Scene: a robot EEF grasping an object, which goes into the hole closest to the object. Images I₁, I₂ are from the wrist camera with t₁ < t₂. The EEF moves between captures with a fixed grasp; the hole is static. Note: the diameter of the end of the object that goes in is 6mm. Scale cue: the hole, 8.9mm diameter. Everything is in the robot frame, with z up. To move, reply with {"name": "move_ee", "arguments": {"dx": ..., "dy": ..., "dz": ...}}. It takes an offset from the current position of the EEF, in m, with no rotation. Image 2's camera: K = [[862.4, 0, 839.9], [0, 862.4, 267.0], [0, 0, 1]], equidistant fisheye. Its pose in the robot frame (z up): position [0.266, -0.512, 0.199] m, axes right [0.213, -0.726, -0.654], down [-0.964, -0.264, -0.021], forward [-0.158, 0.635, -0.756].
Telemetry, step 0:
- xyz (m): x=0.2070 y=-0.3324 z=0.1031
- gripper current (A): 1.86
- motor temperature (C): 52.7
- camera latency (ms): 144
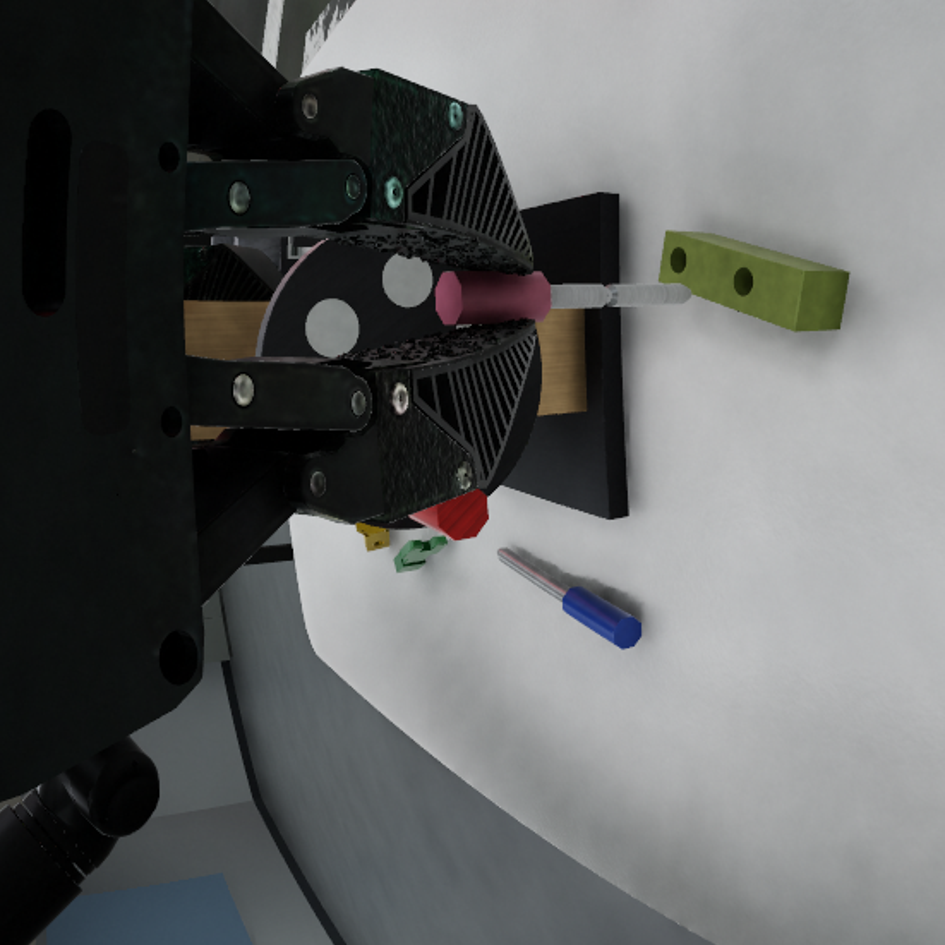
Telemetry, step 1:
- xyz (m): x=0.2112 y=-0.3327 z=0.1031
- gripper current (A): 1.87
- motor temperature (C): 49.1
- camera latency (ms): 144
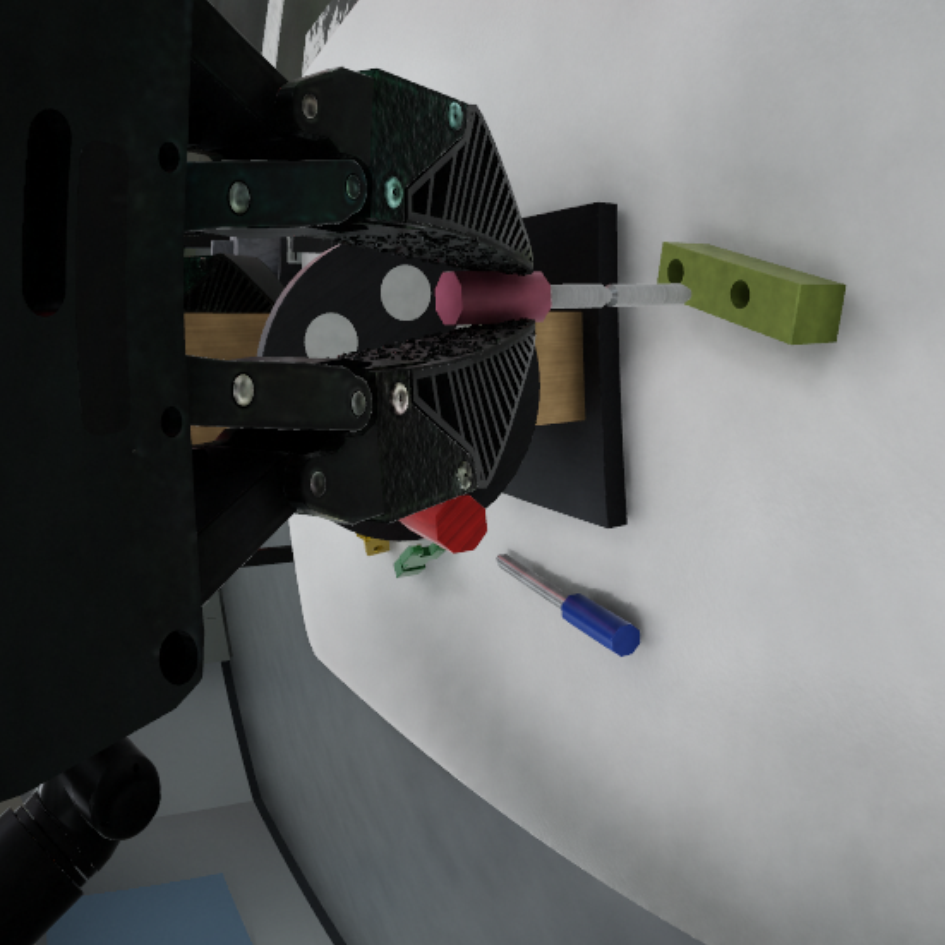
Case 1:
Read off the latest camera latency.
144 ms
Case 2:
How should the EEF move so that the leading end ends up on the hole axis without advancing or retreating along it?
{"name": "move_ee", "arguments": {"dx": -0.0001, "dy": -0.0002, "dz": 0.0000}}
